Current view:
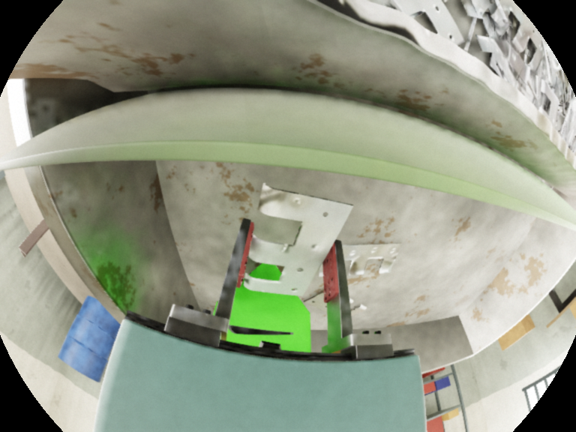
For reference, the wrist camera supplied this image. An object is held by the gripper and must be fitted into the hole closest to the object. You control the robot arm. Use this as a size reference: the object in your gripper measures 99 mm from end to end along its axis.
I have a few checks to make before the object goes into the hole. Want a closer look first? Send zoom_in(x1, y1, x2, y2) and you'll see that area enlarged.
zoom_in(180, 190, 420, 430)
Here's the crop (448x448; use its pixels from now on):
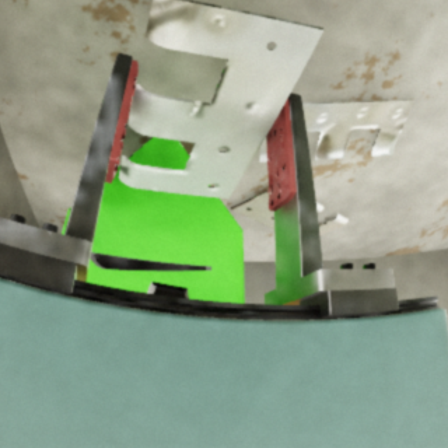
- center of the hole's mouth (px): x=149, y=267
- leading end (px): x=174, y=191
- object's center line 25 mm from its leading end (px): x=186, y=161
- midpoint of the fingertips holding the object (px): x=206, y=91
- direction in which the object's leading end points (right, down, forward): [-0.25, 0.76, 0.60]
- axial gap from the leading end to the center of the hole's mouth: 32.1 mm
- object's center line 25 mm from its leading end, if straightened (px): x=178, y=158
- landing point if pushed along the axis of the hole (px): x=170, y=224
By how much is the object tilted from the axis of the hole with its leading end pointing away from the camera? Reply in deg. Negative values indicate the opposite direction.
2
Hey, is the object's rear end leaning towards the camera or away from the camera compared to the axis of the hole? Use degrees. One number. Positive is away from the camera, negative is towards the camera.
-2
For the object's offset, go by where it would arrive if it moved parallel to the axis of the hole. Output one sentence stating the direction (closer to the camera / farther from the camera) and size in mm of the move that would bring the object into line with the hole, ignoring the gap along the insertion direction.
Move it 25.7 mm closer to the camera.
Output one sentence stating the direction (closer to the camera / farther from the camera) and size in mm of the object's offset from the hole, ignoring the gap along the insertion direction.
The object is 25.7 mm farther from the camera.
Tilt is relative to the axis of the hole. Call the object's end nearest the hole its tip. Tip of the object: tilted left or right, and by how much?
Left by 8°
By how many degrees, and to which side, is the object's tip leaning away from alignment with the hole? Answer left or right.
8 degrees, left
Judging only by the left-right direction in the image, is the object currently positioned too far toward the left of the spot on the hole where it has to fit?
No
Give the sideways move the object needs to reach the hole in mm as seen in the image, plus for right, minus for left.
-8.6 mm
